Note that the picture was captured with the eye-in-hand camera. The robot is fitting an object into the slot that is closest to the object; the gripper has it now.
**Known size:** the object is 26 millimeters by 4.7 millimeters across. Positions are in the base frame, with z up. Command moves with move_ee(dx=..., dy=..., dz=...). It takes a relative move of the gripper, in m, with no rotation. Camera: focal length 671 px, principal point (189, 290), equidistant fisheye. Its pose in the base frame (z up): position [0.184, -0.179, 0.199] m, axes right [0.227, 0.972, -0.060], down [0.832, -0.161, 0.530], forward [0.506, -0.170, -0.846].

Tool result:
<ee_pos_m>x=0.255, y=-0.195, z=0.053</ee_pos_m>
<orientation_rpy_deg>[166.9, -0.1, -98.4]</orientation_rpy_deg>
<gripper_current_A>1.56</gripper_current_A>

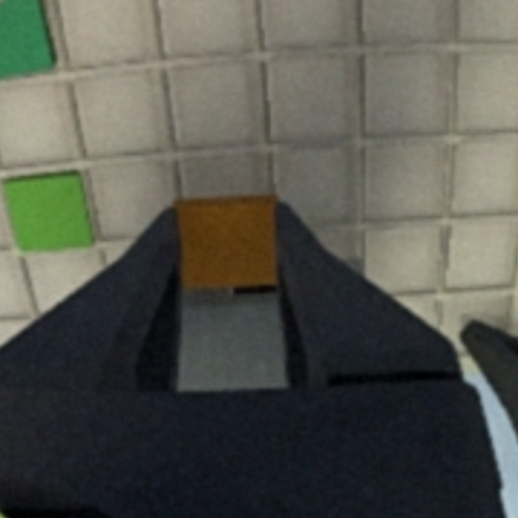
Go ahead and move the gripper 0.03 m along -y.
move_ee(dx=0.000, dy=-0.030, dz=0.000)
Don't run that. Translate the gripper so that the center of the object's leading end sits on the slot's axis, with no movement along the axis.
move_ee(dx=0.000, dy=0.013, dz=-0.006)
